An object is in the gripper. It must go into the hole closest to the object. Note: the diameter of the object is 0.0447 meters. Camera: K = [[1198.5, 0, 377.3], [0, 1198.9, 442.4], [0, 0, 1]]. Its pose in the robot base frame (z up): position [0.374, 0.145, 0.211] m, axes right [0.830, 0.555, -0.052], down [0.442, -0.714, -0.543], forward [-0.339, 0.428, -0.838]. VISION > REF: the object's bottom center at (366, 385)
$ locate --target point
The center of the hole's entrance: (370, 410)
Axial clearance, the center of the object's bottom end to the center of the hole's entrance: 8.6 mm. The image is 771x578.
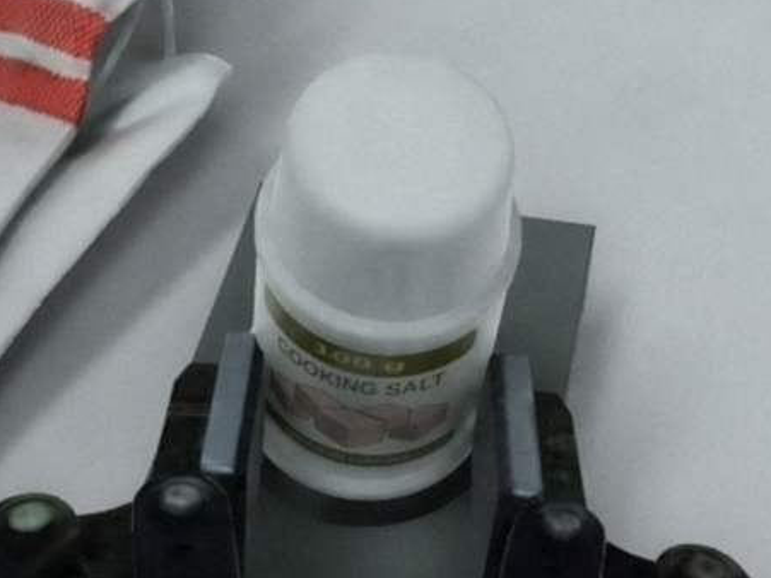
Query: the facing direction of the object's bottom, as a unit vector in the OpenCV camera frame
[-0.07, 0.41, 0.91]

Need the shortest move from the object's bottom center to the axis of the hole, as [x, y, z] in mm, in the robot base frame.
[-0.1, 0.5, 0.0]

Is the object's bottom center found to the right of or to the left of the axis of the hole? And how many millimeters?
left, 0.3 mm

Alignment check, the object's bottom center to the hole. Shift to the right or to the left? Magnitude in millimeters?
right, 0.3 mm

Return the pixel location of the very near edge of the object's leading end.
(375, 502)

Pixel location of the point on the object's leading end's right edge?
(489, 378)

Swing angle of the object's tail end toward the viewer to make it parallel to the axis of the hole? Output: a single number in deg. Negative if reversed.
-9

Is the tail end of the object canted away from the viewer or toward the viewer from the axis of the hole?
toward

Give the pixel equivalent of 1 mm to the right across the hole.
5.4

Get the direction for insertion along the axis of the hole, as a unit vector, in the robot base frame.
[0.00, 0.00, -1.00]

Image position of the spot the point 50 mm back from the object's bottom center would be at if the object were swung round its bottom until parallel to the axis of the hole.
(344, 180)

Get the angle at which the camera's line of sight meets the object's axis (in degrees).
27 deg

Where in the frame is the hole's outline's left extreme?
(237, 424)

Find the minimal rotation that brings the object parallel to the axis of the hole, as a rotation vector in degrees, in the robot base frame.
[-3, -11, 0]

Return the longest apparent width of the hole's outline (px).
266 px

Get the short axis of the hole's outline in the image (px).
218 px

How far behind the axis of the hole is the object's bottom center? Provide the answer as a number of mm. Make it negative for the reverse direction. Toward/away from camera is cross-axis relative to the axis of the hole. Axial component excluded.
-0.4

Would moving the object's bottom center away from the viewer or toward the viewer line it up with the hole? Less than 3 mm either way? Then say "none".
none

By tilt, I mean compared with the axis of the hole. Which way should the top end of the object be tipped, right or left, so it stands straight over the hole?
It should be tipped left.

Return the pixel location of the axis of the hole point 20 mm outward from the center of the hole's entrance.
(363, 343)

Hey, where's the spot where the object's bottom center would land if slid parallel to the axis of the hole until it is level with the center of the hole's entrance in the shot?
(368, 412)

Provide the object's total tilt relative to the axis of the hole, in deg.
11 deg
